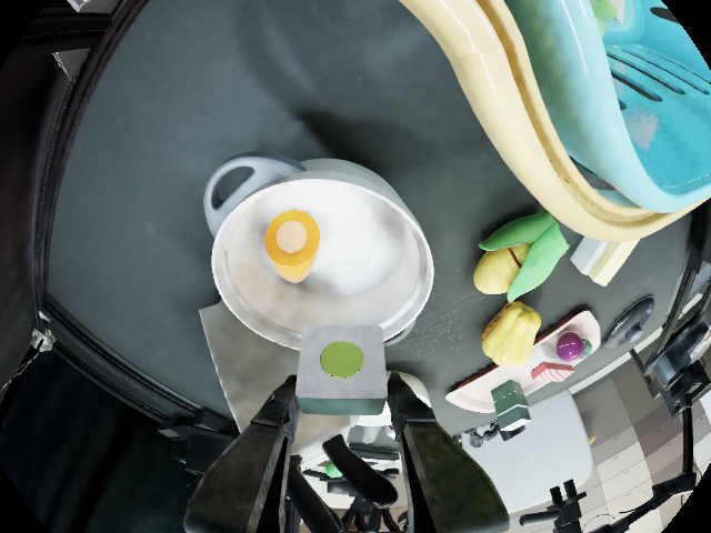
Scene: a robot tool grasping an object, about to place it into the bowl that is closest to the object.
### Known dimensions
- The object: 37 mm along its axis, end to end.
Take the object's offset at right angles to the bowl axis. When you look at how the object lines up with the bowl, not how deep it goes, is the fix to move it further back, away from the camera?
No

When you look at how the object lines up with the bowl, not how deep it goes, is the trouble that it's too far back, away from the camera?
Yes

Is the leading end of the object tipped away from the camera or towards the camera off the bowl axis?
Towards

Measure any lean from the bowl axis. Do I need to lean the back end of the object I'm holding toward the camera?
Yes.
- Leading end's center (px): (342, 337)
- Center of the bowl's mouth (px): (320, 288)
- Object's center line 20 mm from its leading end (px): (342, 373)
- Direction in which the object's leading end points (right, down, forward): [-0.01, -0.65, 0.76]
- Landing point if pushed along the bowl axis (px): (343, 307)
